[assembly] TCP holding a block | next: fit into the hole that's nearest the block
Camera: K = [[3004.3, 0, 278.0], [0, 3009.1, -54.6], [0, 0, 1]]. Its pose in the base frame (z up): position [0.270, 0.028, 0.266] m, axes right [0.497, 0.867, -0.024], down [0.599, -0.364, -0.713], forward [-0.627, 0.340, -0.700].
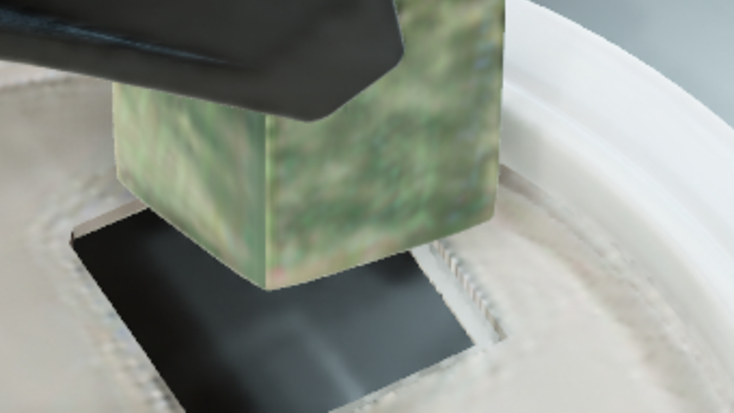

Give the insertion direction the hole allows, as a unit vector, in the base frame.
[0.00, 0.00, -1.00]

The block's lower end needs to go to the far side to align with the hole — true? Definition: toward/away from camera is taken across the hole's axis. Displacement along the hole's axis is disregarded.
No

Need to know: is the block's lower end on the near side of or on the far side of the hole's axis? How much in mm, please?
3 mm to the far side

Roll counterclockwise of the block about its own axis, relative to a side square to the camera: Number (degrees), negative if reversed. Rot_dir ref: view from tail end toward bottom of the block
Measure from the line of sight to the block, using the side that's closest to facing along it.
+34.2

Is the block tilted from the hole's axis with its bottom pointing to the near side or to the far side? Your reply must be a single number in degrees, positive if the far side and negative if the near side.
-22.0

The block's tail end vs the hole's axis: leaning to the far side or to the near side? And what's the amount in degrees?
22.0° to the far side

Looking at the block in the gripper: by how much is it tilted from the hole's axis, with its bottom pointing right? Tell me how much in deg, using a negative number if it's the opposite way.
-2.2

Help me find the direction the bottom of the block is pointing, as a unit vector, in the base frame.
[0.31, -0.21, -0.93]

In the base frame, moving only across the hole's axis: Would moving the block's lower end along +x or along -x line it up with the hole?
+x

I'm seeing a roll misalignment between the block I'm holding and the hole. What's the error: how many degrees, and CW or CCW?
3.8° CCW

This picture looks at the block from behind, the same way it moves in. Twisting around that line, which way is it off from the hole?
Counterclockwise.
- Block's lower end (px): [303, 204]
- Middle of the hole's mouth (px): [283, 281]
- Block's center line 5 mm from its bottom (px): [304, 161]
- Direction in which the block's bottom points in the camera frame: [-0.01, 0.92, 0.38]
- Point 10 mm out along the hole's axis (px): [281, 220]
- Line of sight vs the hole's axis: 39.2°
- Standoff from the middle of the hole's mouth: 9 mm
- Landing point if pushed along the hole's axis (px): [305, 260]
